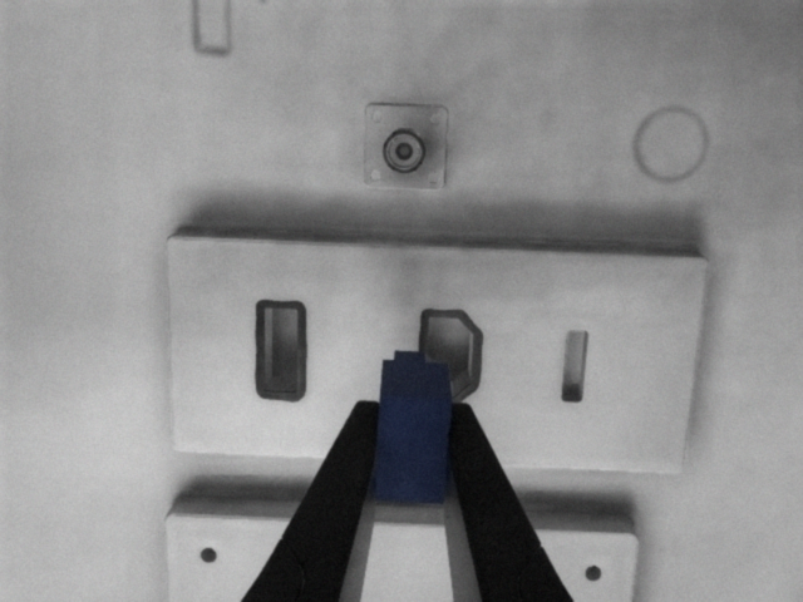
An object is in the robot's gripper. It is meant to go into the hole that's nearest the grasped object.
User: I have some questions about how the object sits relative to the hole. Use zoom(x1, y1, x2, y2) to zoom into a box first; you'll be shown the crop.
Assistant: zoom(270, 310, 480, 520)
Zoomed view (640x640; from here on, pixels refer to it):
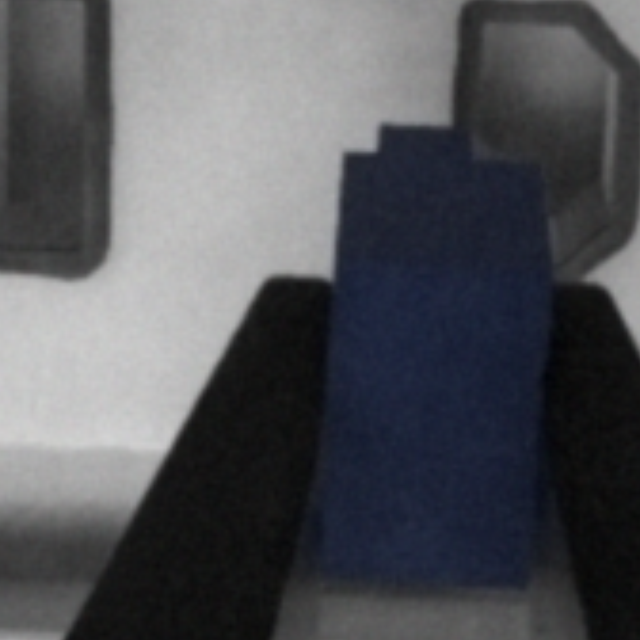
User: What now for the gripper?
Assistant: Swing the object's back end 5° toward the camera, pivoting on its leading end. Move the object 8.2 mm right and 1.8 mm toward the camera. Then slide it straight in.
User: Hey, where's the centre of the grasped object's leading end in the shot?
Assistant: x=433, y=238
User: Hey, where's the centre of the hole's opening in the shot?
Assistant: x=546, y=148
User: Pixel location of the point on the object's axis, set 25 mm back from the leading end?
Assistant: x=433, y=417
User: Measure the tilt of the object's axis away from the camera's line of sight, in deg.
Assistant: 25°
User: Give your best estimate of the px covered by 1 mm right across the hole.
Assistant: 13.8
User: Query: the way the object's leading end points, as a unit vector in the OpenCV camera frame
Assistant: [0.01, -0.32, 0.95]
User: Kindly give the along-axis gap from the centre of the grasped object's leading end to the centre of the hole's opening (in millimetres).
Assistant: 13.2 mm
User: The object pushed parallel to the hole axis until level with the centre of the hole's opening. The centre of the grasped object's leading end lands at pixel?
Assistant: x=434, y=176
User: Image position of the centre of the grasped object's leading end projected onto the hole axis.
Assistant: x=553, y=208
